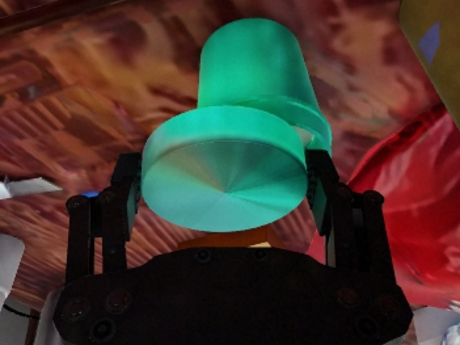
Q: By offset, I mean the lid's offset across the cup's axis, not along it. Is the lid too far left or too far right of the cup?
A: left

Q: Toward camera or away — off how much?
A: 10 mm toward the camera.

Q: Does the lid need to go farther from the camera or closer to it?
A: Farther from the camera, by 10 mm.

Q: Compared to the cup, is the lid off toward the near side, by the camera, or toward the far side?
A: Toward the near side, 10 mm.
